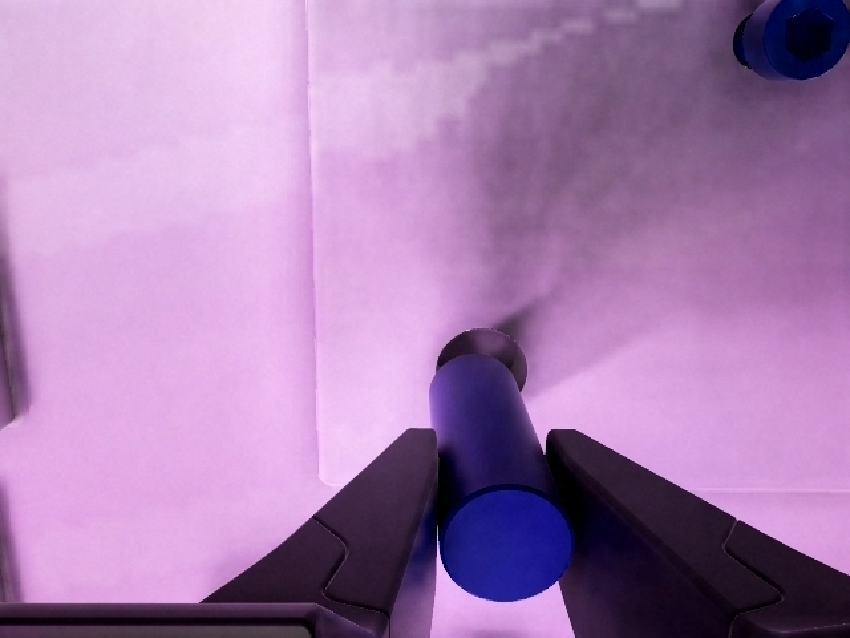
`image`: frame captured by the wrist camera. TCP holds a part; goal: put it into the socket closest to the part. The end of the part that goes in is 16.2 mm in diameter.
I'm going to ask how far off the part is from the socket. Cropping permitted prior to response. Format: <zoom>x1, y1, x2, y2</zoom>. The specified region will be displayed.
<zoom>330, 250, 630, 550</zoom>
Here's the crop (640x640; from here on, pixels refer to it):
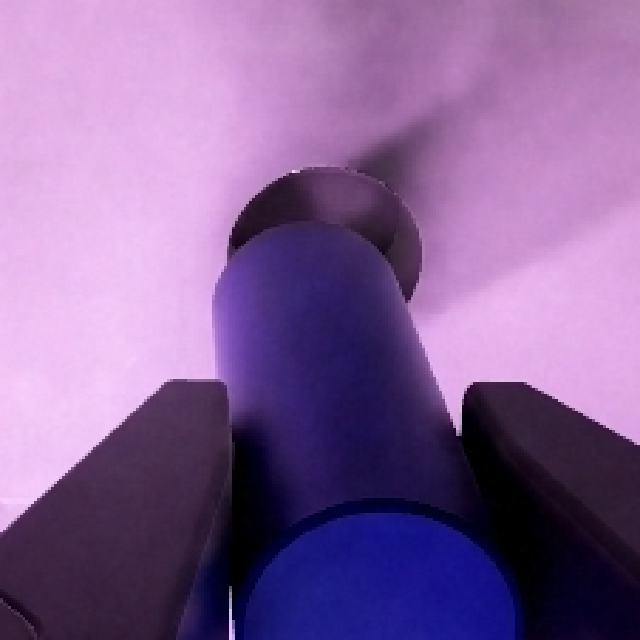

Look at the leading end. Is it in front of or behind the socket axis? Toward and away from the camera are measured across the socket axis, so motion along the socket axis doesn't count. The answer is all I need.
Behind

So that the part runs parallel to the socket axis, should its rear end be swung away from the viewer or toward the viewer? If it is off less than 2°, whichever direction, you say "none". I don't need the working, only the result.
none

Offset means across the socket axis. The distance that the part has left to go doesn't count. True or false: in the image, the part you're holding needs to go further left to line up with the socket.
False

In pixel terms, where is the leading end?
[306, 308]

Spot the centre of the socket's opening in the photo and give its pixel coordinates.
[324, 260]

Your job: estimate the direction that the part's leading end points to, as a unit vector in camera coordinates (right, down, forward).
[-0.01, -0.27, 0.96]

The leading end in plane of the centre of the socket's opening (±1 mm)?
No

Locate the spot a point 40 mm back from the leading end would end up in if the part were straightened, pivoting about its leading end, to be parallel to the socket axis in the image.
[353, 556]

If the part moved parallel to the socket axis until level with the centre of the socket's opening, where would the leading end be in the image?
[303, 290]
